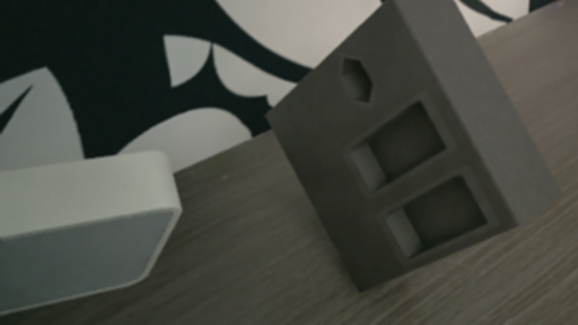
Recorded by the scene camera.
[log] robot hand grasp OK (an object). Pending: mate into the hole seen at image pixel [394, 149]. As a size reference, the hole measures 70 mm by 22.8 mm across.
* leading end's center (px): [157, 218]
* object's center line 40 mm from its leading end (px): [32, 241]
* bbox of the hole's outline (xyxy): [348, 98, 446, 193]
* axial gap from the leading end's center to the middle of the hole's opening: 100.0 mm
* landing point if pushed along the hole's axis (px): [375, 114]
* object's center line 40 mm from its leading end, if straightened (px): [42, 273]
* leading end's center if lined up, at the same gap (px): [179, 260]

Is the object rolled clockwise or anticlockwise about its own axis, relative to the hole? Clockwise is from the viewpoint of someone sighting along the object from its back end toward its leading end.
anticlockwise

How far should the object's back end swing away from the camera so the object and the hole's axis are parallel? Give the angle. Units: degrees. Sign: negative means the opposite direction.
-2

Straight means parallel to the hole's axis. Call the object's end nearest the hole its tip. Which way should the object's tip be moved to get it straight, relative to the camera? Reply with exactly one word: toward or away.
away

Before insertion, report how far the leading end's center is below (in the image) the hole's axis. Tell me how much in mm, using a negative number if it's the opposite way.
-16.9
